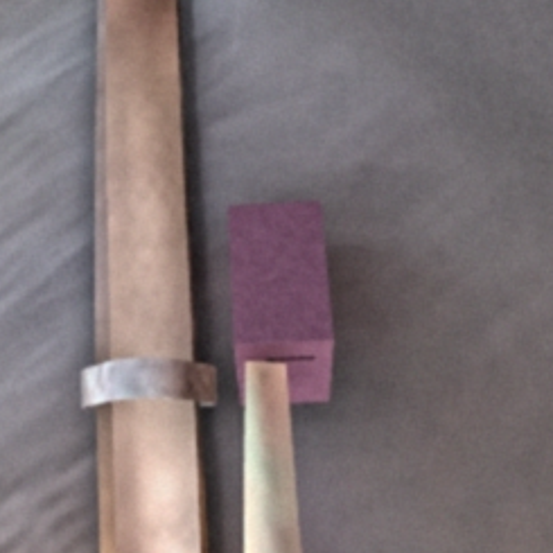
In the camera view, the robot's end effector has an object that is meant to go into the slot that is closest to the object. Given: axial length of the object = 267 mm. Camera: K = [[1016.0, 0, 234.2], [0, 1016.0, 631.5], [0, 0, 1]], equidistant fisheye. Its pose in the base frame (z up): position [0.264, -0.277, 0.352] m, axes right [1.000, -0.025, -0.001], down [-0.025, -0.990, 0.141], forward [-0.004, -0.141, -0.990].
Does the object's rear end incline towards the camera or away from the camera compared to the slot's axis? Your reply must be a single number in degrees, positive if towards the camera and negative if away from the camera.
9.3
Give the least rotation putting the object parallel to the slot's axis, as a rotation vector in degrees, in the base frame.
[9, 0, 0]
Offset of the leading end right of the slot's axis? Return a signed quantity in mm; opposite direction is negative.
-7.3
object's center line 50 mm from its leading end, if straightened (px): (274, 520)
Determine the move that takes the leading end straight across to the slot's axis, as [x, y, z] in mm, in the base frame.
[7.3, 0.1, 0.0]
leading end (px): (265, 362)
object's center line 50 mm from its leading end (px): (273, 508)
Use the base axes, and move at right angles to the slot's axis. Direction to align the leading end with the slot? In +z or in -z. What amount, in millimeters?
0.0 mm
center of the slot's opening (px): (290, 358)
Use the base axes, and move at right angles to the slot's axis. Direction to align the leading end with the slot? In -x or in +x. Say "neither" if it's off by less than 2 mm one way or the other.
+x
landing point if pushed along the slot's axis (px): (265, 359)
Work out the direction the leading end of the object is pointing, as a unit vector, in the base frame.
[0.00, 0.86, -0.51]
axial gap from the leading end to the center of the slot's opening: 1.1 mm
